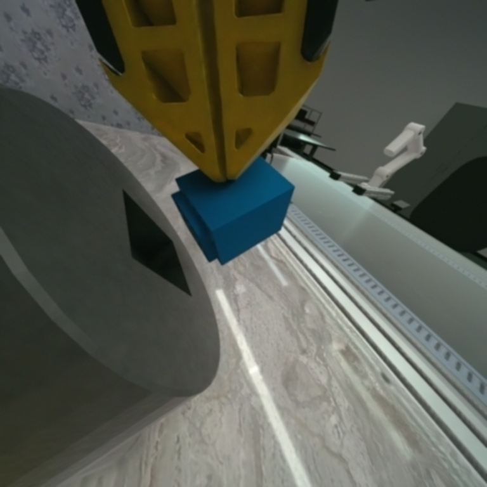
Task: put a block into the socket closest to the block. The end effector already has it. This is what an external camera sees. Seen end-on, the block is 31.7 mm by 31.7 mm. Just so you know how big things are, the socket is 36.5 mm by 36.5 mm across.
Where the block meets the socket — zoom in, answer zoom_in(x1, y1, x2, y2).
zoom_in(70, 110, 340, 380)
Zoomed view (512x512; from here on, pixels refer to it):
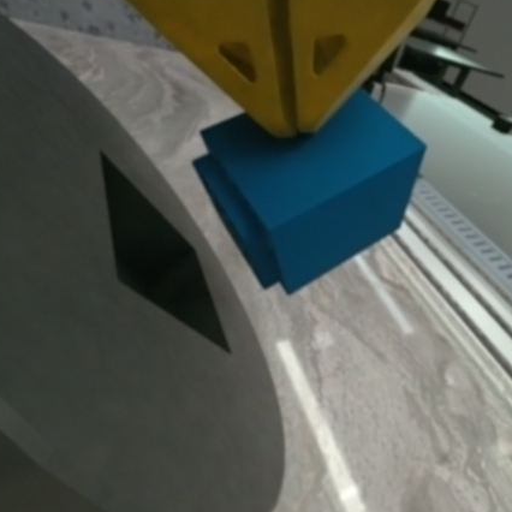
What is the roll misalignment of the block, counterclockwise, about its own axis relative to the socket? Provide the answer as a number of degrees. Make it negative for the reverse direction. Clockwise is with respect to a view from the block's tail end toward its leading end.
9
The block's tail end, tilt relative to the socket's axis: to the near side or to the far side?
Far side
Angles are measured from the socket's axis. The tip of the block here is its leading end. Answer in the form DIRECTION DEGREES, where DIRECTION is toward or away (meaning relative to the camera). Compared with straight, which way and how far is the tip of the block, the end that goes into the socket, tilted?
toward 9
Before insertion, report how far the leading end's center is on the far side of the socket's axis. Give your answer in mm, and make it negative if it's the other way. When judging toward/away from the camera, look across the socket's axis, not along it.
5.0
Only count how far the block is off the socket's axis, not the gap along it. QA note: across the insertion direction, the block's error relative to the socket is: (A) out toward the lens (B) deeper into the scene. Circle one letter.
B
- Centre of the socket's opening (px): (170,258)
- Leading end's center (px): (229,230)
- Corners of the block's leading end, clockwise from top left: (186,154), (241,240), (266,294), (222,223)
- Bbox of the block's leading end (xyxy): [186, 154, 266, 294]
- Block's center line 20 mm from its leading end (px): (301,193)
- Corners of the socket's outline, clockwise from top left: (99,148), (195,248), (232,355), (117,280)
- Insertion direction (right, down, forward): [-0.86, 0.49, -0.12]
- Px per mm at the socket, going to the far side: 1.4
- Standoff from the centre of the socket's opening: 13.5 mm
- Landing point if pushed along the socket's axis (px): (177,258)
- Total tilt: 9 degrees
